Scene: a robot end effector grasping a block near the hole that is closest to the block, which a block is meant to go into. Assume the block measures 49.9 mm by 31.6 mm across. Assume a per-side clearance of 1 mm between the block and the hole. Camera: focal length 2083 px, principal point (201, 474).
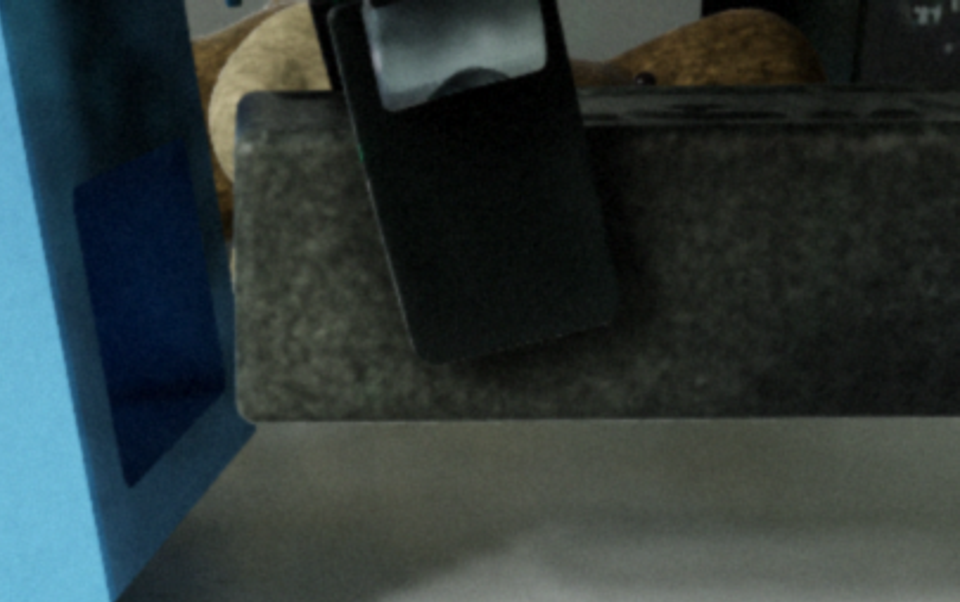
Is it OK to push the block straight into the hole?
Not yet. Swing the block's rear end 7.2° up in the image and 12.9° closer to the camera, pivoting on its leading end. Move the block 5.1 mm down in the image and 1.4 mm farther from the camera. Then guide it straight in.
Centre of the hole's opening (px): (157, 300)
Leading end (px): (235, 245)
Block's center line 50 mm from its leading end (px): (666, 240)
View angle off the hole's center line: 74.4°
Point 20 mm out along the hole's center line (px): (321, 277)
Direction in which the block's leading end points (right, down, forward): [-1.00, 0.01, 0.03]
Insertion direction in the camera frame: [-0.96, 0.11, 0.26]
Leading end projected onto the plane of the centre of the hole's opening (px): (148, 257)
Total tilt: 14.8°
